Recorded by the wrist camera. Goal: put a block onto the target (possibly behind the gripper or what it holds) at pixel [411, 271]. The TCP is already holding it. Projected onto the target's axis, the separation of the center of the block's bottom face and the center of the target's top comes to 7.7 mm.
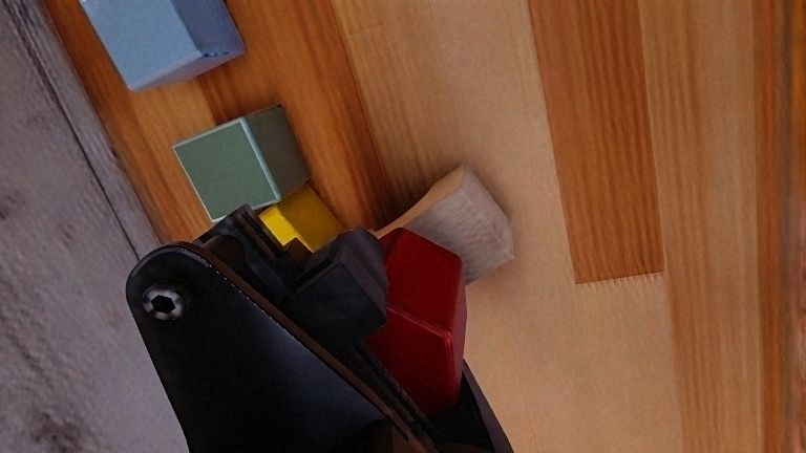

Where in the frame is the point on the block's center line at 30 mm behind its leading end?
(386, 343)

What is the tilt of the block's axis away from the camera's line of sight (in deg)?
31.1°

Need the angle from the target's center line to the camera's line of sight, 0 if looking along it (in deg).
29.9°

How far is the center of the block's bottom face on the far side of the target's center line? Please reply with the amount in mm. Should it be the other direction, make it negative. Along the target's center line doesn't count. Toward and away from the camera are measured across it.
+2

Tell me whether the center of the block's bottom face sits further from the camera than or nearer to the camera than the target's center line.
further

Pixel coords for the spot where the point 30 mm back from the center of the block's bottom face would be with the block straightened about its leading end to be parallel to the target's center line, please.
(386, 344)

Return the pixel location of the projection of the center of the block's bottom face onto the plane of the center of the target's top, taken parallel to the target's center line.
(409, 275)

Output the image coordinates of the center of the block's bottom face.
(406, 287)

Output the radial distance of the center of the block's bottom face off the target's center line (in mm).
2 mm
